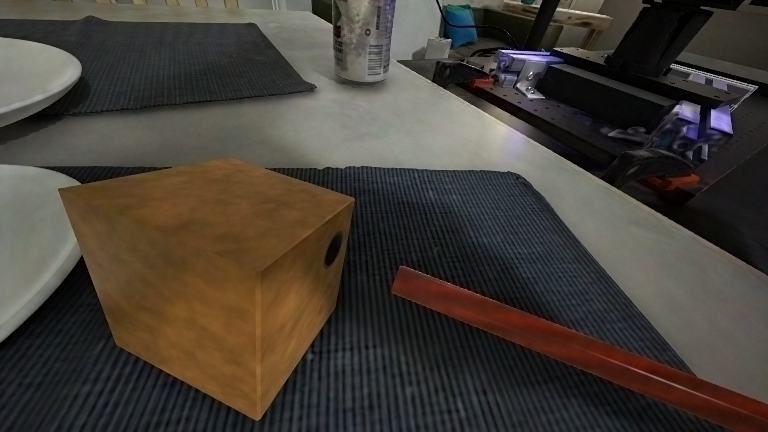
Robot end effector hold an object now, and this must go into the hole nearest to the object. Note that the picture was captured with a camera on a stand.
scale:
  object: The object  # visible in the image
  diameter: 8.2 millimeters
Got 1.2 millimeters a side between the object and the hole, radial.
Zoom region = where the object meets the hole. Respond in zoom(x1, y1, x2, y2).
zoom(260, 140, 510, 390)
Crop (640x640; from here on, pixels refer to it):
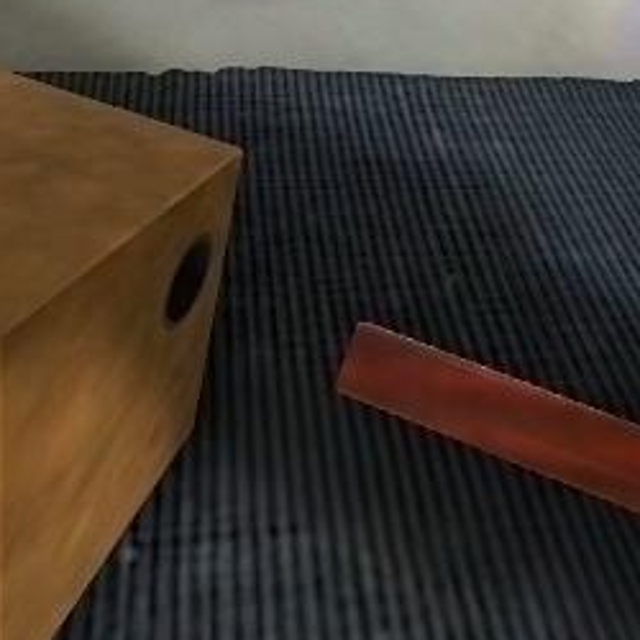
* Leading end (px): (347, 354)
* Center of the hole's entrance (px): (189, 281)
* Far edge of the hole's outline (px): (201, 286)
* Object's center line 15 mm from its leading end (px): (477, 405)
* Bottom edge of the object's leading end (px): (335, 390)
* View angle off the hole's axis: 72°
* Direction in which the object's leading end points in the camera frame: [-0.93, -0.32, 0.18]
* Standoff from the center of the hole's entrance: 21.2 mm
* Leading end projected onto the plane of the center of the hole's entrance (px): (180, 291)
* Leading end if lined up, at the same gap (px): (352, 342)
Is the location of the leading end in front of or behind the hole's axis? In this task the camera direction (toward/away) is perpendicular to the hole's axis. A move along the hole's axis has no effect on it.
In front
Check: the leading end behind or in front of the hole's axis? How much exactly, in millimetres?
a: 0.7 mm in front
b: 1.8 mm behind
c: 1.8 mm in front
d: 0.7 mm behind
c
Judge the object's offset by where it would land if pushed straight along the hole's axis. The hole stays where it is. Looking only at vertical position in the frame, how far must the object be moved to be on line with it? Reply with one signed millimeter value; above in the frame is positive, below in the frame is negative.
+1.4 mm
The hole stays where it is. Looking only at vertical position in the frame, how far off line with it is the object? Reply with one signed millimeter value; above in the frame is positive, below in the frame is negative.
-1.4 mm
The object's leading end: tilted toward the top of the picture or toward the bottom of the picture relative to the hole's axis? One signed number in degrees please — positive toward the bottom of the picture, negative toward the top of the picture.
-1
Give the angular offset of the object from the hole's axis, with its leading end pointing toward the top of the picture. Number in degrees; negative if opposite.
1
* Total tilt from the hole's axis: 1°
